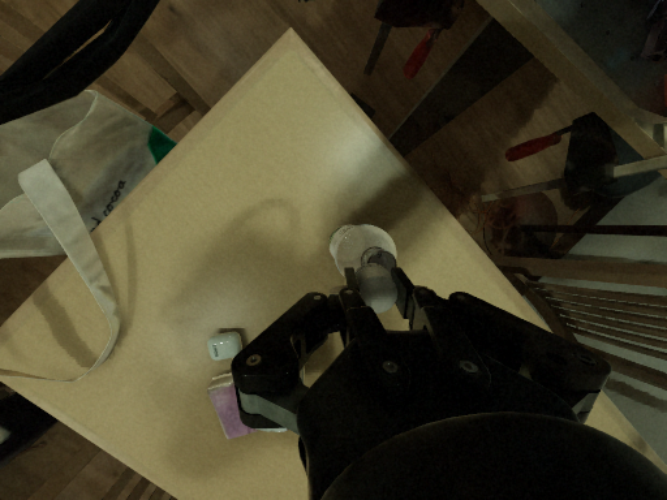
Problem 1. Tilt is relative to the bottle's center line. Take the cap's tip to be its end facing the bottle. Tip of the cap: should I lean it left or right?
Left.
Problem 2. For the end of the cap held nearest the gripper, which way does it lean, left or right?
left
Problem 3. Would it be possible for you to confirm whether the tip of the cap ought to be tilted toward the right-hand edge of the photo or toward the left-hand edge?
It ought to be tilted toward the left-hand edge.
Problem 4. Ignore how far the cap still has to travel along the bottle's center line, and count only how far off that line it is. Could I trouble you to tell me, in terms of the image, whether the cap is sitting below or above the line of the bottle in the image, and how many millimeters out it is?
Below, 13 mm
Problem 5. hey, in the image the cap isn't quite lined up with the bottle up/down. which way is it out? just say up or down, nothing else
down
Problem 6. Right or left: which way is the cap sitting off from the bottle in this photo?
left
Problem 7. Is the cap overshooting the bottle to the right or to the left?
left
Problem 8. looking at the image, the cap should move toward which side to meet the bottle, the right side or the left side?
the right side
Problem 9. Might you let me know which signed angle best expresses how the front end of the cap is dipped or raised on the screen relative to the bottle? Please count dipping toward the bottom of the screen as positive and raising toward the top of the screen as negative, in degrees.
-7°
